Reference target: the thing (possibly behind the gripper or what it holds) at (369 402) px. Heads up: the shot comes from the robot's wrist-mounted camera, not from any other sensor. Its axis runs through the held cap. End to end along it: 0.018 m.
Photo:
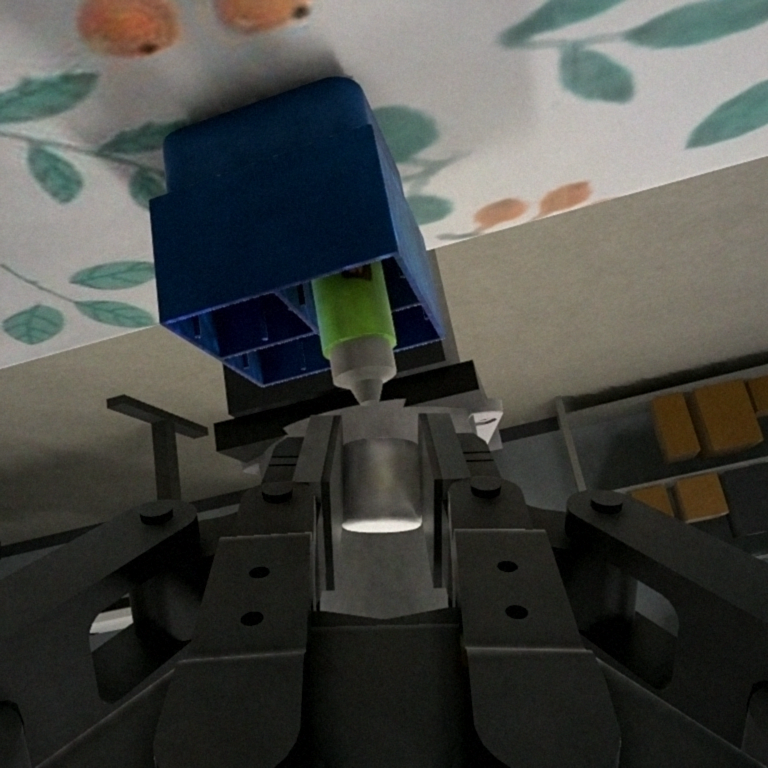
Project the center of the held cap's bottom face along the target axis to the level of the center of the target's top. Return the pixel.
(372, 402)
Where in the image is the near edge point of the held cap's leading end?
(378, 436)
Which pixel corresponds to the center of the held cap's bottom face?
(380, 447)
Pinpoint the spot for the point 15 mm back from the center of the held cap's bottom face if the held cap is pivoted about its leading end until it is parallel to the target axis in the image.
(391, 511)
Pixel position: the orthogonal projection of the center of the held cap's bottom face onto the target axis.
(377, 447)
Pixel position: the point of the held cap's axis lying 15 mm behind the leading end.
(381, 512)
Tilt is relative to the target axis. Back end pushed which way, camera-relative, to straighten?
Away from the camera.
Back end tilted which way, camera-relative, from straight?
Toward the camera.
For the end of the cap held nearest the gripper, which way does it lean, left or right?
left
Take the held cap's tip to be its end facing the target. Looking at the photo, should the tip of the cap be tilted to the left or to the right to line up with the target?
To the left.
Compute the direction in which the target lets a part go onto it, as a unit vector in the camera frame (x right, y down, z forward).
[-0.18, -0.94, 0.30]
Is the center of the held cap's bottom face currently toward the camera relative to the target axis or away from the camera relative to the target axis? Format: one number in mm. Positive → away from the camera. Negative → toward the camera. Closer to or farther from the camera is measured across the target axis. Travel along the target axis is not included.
+0.1
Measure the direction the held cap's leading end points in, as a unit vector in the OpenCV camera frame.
[-0.02, -0.94, 0.33]
